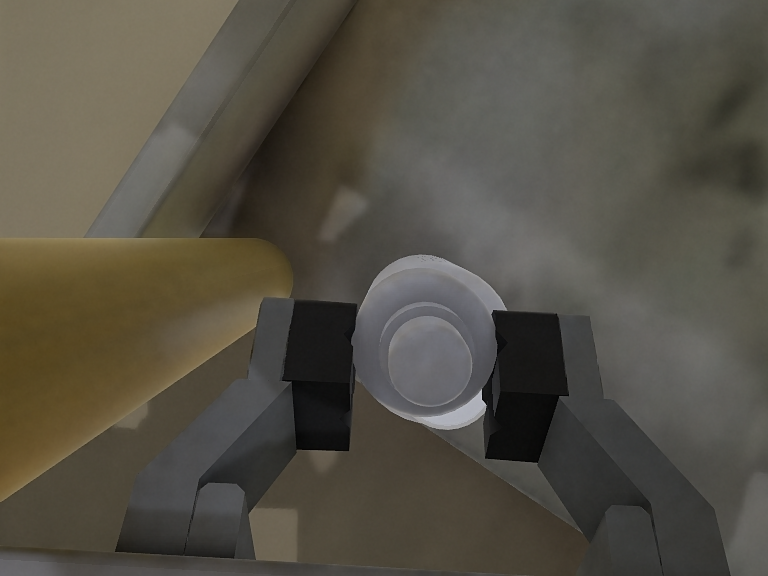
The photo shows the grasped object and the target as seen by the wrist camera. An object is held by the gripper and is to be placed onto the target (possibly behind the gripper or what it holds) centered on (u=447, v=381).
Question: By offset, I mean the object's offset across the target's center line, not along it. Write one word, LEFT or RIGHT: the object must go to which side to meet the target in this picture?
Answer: RIGHT
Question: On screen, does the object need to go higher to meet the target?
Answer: No
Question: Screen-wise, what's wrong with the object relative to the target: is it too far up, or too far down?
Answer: It's too far up on the screen.
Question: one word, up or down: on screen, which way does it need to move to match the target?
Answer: down
